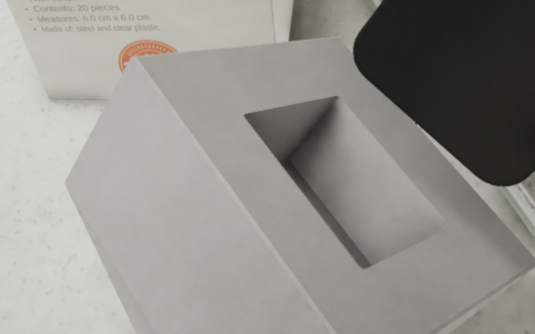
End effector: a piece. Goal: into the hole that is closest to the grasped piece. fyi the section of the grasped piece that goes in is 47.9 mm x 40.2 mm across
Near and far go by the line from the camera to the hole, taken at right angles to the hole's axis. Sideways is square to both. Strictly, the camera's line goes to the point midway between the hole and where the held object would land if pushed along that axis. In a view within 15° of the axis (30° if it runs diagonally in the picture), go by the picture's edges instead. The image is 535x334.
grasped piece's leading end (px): (446, 100)
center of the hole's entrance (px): (349, 172)
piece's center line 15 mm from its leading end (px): (487, 56)
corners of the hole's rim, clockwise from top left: (241, 113), (338, 95), (451, 227), (362, 270)
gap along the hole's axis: 34.8 mm
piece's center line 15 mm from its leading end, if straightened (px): (487, 56)
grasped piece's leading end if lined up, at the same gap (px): (428, 83)
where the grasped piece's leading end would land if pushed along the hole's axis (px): (364, 188)
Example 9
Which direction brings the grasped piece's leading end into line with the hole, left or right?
left
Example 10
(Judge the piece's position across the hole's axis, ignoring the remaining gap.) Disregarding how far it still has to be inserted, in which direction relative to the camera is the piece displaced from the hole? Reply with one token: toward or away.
toward
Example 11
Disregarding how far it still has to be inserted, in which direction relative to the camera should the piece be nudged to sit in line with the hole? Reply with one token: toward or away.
away
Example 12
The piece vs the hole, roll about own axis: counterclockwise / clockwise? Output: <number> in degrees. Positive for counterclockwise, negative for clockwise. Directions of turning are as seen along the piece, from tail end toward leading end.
14
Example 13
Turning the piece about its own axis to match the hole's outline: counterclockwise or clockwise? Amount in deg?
14 deg clockwise
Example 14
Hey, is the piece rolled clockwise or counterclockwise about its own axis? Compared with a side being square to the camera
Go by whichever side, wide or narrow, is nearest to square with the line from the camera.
clockwise
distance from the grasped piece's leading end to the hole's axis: 6.2 mm
